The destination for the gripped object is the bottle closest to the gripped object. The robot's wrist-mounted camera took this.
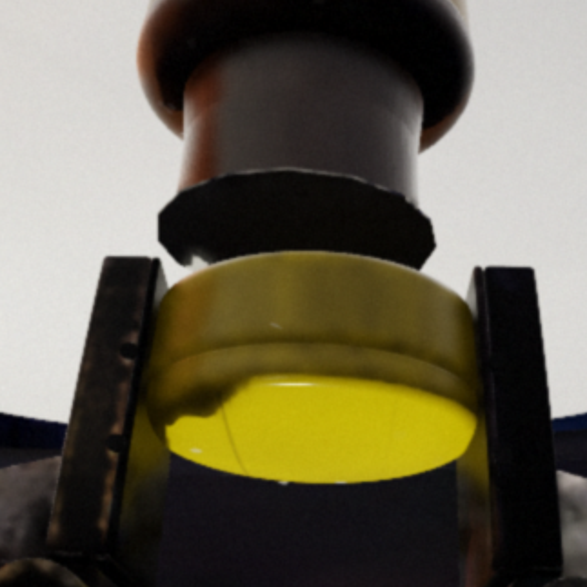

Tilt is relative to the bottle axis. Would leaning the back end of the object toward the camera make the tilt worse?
Yes
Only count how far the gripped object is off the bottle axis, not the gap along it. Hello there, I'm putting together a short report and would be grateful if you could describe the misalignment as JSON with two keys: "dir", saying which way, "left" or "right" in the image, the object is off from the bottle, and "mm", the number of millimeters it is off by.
{"dir": "right", "mm": 3.0}
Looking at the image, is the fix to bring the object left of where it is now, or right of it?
The fix is to bring it left.
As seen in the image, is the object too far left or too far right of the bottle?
Too far right
